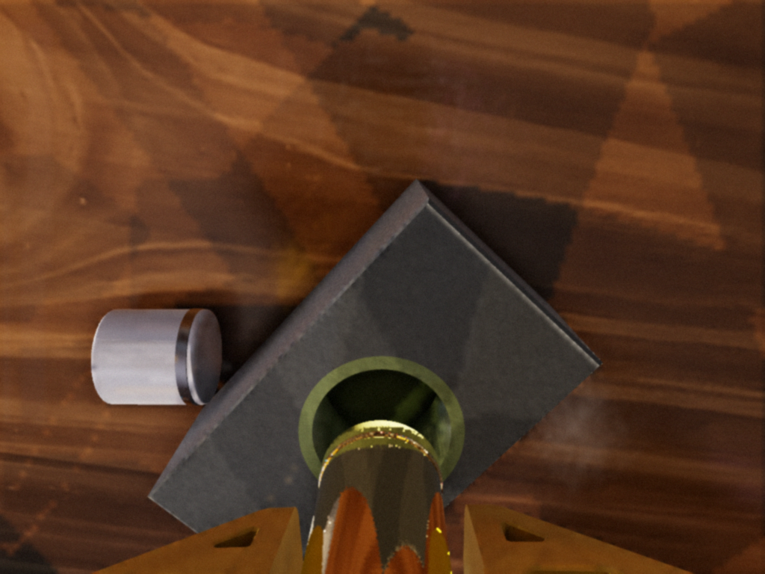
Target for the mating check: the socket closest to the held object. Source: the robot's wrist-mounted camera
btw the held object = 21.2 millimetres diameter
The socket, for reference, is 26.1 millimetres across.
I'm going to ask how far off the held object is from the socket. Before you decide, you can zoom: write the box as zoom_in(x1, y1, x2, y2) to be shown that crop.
zoom_in(250, 274, 550, 574)
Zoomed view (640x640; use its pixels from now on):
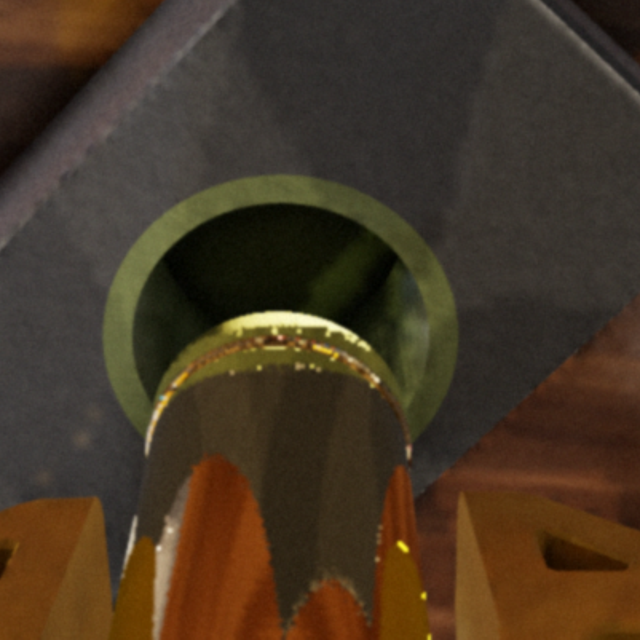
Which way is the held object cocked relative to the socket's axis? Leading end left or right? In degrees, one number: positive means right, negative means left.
1
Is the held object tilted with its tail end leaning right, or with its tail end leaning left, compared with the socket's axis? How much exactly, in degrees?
1 degree left
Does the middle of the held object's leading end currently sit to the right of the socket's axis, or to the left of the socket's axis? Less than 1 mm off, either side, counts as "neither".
neither
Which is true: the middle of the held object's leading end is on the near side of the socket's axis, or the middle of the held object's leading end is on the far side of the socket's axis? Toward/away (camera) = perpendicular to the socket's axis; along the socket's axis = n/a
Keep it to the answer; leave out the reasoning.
far side
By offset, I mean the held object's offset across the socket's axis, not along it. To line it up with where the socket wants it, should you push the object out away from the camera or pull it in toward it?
Pull in
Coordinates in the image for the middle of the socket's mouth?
(280, 340)
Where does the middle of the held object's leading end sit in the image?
(279, 428)
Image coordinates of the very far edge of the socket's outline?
(280, 471)
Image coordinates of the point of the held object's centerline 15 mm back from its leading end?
(275, 544)
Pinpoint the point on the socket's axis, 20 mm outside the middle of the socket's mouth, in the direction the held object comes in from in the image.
(280, 475)
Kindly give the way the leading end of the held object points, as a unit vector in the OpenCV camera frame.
[0.01, -0.25, 0.97]
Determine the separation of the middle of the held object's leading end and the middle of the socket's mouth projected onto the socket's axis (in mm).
8.3
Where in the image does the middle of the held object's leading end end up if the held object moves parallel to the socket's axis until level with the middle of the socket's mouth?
(279, 376)
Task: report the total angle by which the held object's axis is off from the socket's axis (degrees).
1
